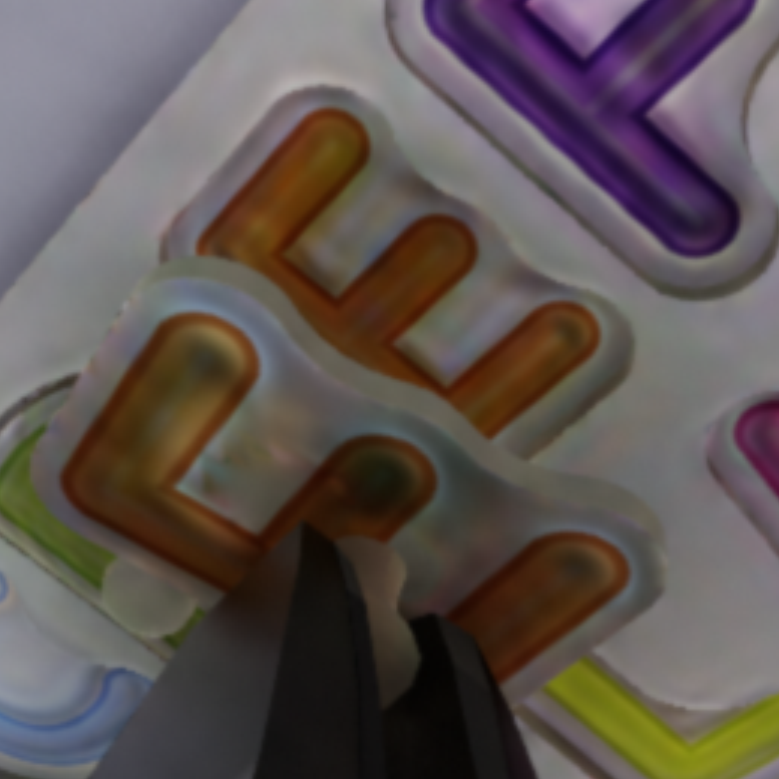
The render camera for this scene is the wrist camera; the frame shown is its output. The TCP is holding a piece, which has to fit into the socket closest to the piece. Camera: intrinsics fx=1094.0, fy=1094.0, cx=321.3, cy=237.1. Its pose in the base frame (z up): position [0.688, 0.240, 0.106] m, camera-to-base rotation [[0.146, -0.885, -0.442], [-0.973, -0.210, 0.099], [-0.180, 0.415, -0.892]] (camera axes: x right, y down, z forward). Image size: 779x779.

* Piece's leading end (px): (340, 499)
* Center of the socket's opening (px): (389, 309)
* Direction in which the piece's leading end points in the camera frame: [0.20, -0.53, 0.82]
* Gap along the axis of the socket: 31.4 mm
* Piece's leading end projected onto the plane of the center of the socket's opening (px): (390, 309)

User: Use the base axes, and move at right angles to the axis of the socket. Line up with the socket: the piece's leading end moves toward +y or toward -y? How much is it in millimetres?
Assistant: +y, 0.1 mm

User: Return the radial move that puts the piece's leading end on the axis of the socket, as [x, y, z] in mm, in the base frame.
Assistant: [0.0, 0.1, 0.0]

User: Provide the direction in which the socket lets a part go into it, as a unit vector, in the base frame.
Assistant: [0.00, 0.00, -1.00]

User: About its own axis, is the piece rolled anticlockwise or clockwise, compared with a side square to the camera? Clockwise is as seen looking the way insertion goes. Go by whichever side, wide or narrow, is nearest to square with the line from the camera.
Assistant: Clockwise

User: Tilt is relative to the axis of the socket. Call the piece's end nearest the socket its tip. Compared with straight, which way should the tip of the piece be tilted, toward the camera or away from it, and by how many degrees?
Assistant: Away from the camera, 8°

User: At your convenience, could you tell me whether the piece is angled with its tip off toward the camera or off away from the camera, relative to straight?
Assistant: Toward

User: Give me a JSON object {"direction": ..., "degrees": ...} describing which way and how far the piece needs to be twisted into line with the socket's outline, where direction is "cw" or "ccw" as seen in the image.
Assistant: {"direction": "cw", "degrees": 7}

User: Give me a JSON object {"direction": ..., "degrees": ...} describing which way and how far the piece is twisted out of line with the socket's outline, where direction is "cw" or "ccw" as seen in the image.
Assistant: {"direction": "ccw", "degrees": 7}
